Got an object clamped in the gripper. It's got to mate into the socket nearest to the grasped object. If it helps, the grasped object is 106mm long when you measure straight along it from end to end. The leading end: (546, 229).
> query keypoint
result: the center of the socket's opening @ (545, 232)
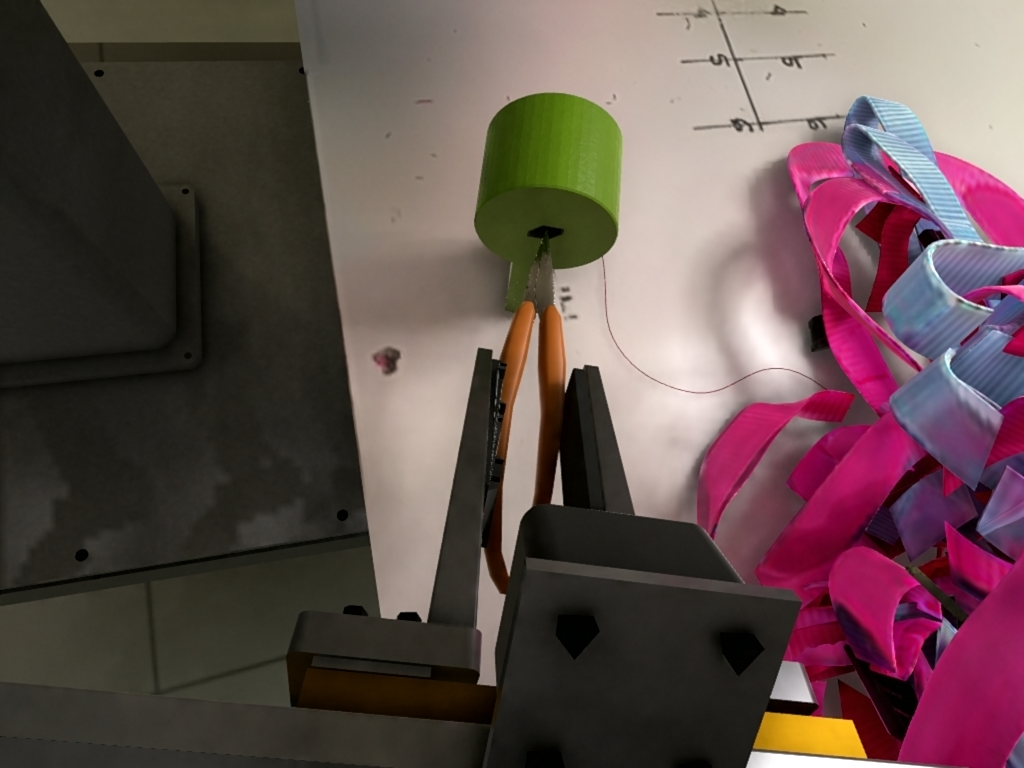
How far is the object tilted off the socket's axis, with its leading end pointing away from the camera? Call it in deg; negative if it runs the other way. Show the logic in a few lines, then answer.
Leading end at (546, 229)
50 mm back along its center line: (530, 383)
If it were straight, that would be at (531, 383)
The difference has a component of 0.9 px farther from the camera
At about 1.21 px/mm, that's 0.9 / 1.21 = 0.7 mm
Its tail end leans asin(0.7 / 50) = 1° that way, so its leading end points closer to the camera
Answer: -1
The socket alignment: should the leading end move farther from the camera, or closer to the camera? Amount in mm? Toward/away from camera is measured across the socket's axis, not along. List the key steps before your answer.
Leading end at (546, 229), socket at (545, 232)
Gap along the axis ≈ 1.0 mm
Pushed straight in, it lands at (546, 226)
Its miss has a component of 6.1 px closer to the camera
Scale that way ≈ 1.88 px/mm
Offset = 6.1 / 1.88 = 3.2 mm
Answer: farther, 3.2 mm
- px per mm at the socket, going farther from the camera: 1.8
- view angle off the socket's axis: 56°
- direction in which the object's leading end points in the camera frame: [0.11, -0.94, 0.32]
